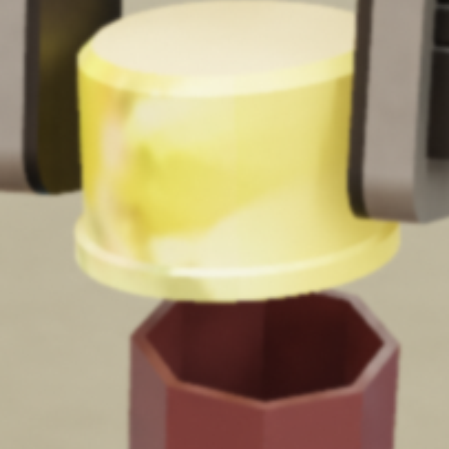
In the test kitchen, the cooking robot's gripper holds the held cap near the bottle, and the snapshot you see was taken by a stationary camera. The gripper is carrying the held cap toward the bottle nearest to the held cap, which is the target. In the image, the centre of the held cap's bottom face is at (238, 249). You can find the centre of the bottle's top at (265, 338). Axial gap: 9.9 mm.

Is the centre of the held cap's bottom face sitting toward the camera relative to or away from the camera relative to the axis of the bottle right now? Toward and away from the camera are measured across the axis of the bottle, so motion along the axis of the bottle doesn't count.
away
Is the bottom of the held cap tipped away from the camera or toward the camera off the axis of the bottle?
toward
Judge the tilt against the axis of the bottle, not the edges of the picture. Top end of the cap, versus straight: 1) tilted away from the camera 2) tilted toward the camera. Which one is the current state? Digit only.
1
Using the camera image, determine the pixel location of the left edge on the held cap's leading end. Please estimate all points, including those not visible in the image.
(75, 254)
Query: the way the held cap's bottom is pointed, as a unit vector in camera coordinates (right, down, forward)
[0.03, 0.92, 0.38]
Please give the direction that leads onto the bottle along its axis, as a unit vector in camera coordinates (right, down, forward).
[-0.04, 0.86, 0.51]
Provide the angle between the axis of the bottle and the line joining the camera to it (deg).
59
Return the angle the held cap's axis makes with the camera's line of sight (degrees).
70
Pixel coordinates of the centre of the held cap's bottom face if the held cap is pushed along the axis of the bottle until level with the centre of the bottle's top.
(235, 332)
